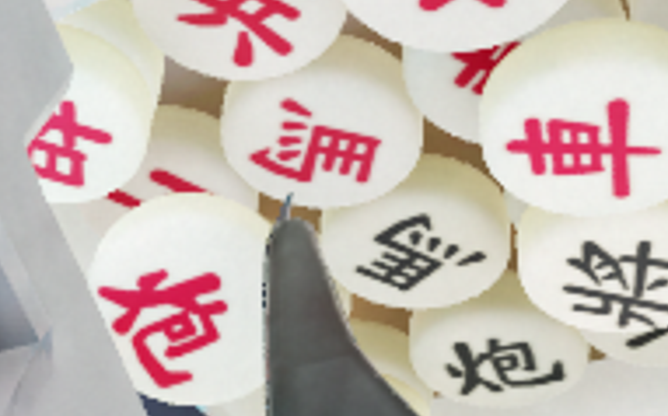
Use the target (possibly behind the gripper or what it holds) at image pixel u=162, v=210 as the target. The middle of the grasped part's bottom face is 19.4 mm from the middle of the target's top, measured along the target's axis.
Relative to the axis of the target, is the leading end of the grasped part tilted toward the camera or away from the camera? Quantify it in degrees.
27° away
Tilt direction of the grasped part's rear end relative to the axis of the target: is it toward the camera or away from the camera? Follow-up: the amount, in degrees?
27° toward
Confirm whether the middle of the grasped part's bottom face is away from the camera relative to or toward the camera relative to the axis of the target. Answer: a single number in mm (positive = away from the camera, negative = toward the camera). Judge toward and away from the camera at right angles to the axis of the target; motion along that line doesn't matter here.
-9.4
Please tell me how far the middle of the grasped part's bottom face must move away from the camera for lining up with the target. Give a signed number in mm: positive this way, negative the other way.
9.4
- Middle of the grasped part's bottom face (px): (195, 284)
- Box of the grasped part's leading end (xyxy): [94, 189, 299, 375]
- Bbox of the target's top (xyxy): [74, 148, 254, 266]
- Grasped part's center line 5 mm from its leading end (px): (191, 301)
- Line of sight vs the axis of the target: 50°
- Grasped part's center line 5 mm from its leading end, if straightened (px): (191, 316)
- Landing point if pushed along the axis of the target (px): (211, 173)
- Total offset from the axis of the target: 11.1 mm
